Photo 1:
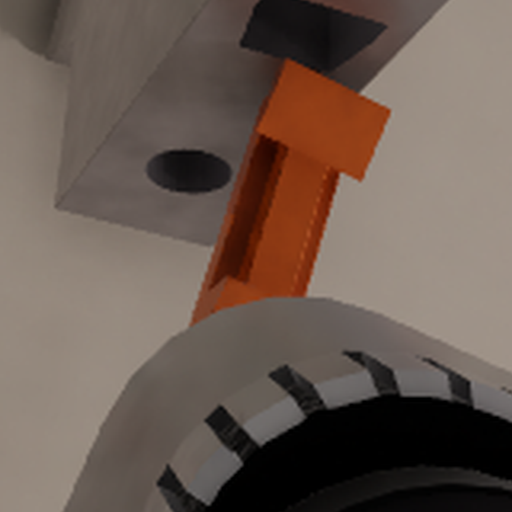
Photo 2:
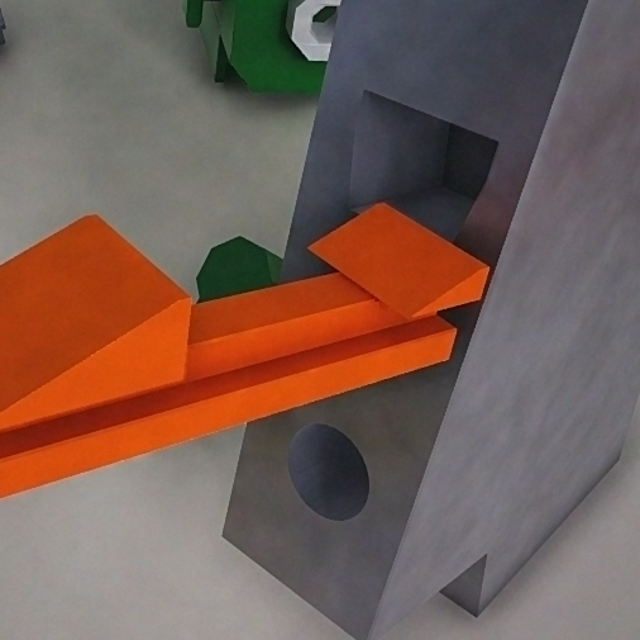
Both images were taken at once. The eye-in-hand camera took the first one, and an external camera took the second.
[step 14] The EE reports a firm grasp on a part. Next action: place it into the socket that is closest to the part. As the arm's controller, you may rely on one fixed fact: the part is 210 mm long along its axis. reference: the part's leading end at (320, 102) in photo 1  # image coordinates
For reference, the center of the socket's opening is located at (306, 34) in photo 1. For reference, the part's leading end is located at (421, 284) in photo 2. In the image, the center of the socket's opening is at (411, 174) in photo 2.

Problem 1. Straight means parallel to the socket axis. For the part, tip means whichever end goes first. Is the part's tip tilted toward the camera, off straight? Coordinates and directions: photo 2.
Yes.
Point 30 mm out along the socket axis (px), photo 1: (303, 191)
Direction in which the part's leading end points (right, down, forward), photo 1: [0.29, -0.81, 0.51]
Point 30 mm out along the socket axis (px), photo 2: (267, 205)
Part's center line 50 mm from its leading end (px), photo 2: (85, 367)
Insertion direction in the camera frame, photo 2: [0.67, -0.27, 0.70]
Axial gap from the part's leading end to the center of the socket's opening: 4 mm
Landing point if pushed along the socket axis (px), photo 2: (438, 278)
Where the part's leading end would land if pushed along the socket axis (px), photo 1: (320, 82)
